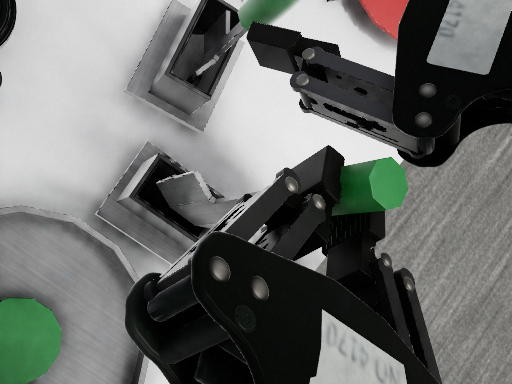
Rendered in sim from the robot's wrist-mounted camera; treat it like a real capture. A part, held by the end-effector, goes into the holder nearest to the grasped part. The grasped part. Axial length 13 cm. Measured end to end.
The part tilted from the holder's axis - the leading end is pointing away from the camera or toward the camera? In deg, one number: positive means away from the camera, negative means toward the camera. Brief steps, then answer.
Leading end at x=189, y=204
50 mm back along its center line: x=245, y=194
If it were straight, that would be at x=225, y=197
The difference has a component of 21.6 px away from the camera
At about 2.42 px/mm, that's 21.6 / 2.42 = 8.9 mm
Its rear end leans asin(8.9 / 50) = 10° that way, so its leading end points toward the camera
Answer: -10
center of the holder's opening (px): x=187, y=204
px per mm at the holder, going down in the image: 2.1
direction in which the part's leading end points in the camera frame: [-0.53, 0.10, 0.84]
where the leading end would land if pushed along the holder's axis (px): x=187, y=204
